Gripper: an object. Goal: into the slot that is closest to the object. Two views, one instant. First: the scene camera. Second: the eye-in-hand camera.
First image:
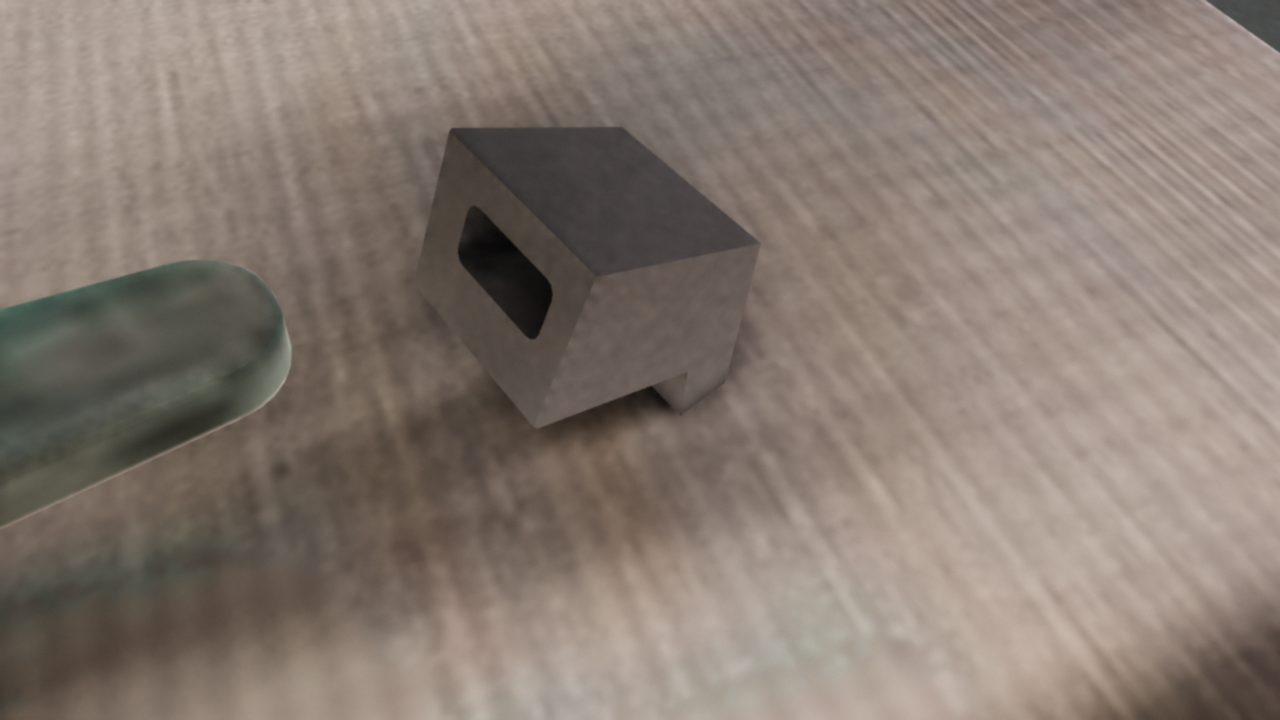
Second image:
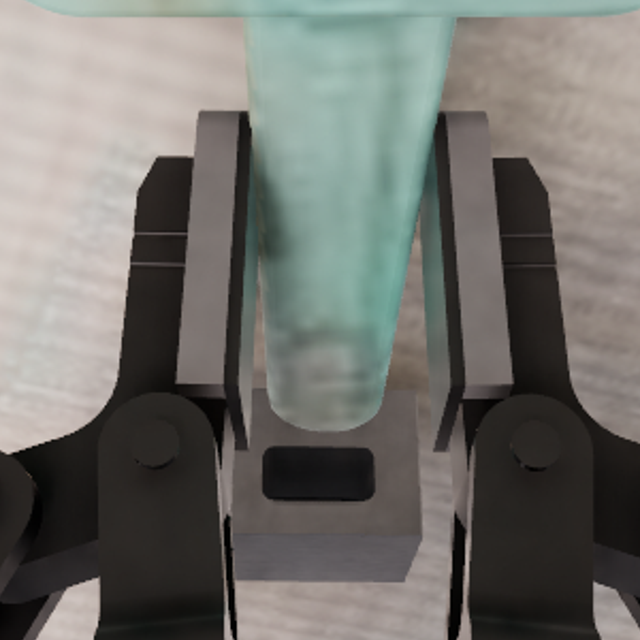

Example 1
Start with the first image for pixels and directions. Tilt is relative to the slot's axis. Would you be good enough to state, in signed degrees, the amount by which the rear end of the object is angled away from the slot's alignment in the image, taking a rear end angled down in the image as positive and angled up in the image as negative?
+10.5°
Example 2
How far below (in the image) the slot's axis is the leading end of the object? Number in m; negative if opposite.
0.0001
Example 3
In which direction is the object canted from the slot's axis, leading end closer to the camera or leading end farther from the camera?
closer
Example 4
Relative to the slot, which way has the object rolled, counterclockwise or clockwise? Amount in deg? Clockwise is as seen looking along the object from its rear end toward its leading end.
clockwise, 0.9°
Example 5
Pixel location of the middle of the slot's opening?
(502, 271)
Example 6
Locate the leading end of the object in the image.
(279, 311)
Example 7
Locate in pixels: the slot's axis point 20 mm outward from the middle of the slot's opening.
(369, 295)
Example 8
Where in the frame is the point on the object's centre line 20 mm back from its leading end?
(71, 386)
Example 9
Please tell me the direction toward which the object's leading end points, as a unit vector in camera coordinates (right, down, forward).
[0.74, -0.40, 0.53]
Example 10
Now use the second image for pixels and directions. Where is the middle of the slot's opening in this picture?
(318, 473)
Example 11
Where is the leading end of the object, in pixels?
(325, 412)
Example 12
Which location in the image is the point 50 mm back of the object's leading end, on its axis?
(338, 187)
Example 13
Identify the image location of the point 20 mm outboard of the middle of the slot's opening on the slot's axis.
(322, 436)
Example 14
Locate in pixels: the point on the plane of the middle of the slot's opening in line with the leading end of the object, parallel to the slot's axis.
(318, 472)
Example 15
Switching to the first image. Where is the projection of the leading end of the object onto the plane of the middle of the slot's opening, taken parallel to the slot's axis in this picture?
(502, 272)
